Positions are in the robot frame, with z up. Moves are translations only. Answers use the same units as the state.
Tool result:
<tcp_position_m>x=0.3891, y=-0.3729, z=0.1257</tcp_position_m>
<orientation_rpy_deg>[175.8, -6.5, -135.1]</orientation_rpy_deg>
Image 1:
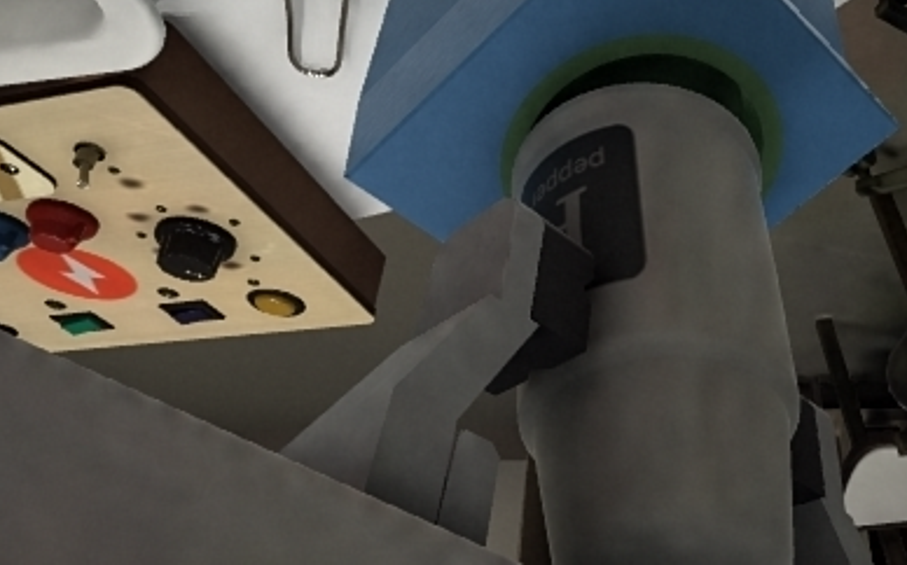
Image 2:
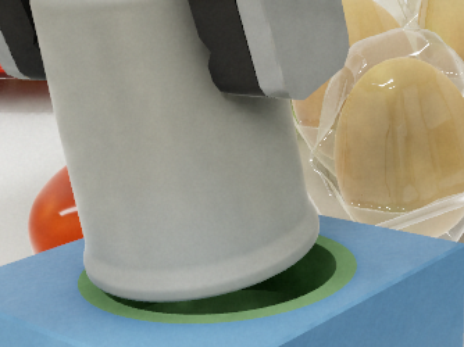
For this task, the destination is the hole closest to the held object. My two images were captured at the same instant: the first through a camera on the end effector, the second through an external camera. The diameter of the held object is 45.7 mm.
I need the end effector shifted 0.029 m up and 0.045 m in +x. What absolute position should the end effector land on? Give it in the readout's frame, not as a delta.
x=0.4341, y=-0.3729, z=0.1547
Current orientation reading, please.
[175.8, -6.5, -135.1]
